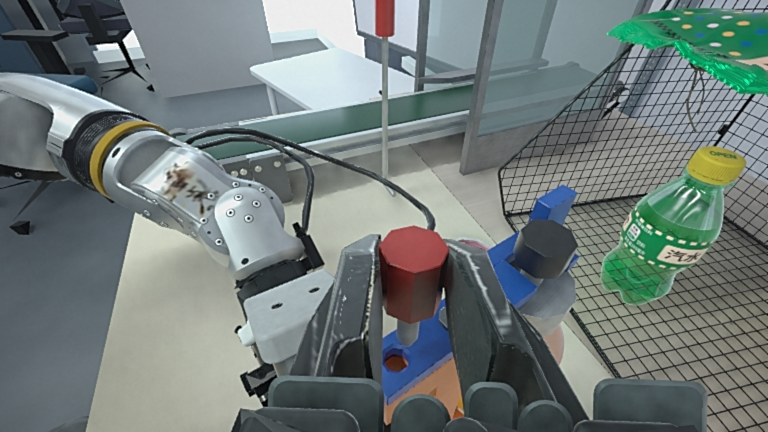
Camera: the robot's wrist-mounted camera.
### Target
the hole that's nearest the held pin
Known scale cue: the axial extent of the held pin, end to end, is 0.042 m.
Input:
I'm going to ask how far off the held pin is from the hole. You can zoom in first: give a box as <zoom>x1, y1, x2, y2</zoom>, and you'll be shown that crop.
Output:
<zoom>330, 280, 480, 430</zoom>
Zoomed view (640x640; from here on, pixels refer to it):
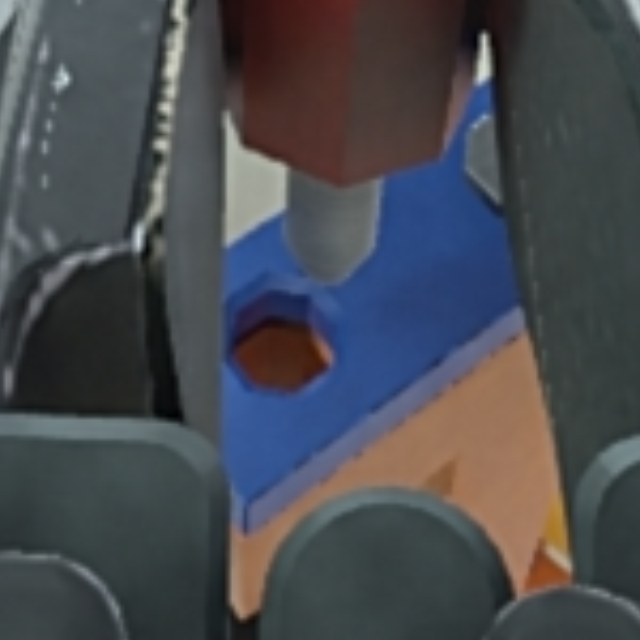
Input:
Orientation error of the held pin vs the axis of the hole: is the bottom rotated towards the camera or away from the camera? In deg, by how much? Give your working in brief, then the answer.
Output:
If it were straight, the held pin would be seen about 29° from end-on
It's seen about 34° from end-on
Its top leans 34 - 29 = 5° away from the camera, so its bottom points towards the camera
Answer: 5 deg towards
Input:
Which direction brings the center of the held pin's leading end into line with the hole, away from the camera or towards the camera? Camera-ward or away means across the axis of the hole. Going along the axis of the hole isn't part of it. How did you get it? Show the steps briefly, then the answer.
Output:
Bottom at (326, 262), hole at (282, 334)
Gap along the axis ≈ 7.7 mm
Pushed straight in, it lands at (323, 310)
Its miss has a component of 27.4 px away from the camera
Scale that way ≈ 11.96 px/mm
Offset = 27.4 / 11.96 = 2.3 mm
Answer: Towards
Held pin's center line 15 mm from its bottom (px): (336, 139)
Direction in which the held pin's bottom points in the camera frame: [-0.01, 0.80, 0.60]
